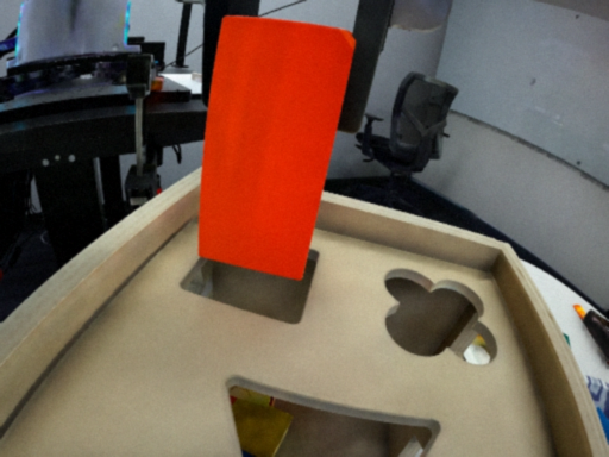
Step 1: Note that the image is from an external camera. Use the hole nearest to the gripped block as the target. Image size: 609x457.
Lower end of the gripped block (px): (259, 244)
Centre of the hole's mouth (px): (255, 268)
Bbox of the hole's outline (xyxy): [177, 226, 320, 325]
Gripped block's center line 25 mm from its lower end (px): (271, 163)
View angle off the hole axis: 51°
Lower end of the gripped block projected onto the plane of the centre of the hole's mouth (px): (257, 261)
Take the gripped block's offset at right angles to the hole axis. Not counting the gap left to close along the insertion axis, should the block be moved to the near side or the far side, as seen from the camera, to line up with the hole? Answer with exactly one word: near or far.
near
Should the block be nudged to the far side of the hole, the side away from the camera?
No
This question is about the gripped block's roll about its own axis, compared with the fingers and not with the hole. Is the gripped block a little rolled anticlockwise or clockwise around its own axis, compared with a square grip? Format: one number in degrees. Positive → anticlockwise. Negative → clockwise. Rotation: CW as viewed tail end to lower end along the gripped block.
2
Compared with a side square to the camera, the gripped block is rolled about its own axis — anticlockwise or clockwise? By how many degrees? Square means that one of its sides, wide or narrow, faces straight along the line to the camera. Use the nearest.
9° clockwise
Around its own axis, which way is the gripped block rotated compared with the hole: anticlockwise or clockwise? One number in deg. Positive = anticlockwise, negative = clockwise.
5
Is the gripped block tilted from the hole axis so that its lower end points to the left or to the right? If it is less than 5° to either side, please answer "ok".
ok
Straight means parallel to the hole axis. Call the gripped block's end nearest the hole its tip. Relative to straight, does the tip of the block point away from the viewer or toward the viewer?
toward
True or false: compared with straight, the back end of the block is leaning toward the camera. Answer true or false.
false
